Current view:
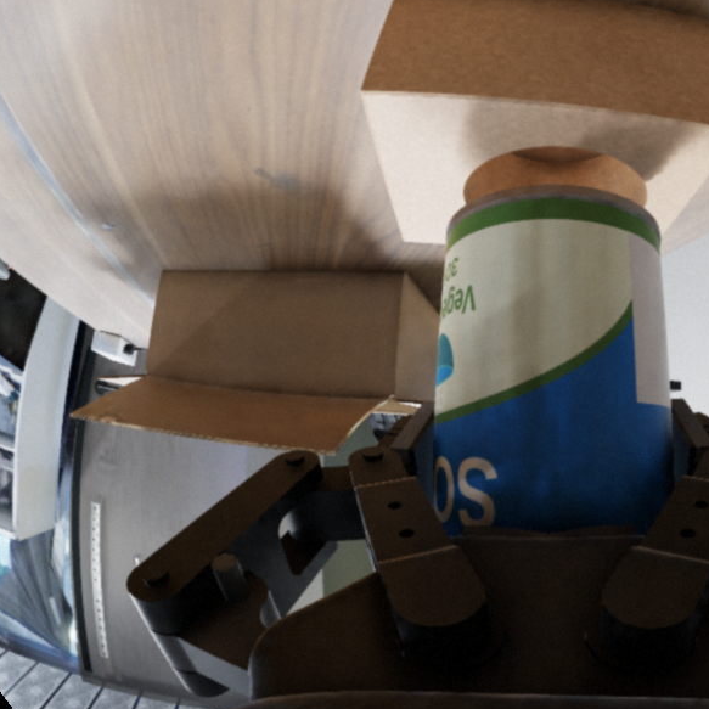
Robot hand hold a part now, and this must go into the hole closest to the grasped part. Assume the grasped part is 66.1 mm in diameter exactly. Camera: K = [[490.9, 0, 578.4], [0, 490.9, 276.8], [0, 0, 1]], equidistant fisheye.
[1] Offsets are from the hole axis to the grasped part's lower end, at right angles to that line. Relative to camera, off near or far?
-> Near
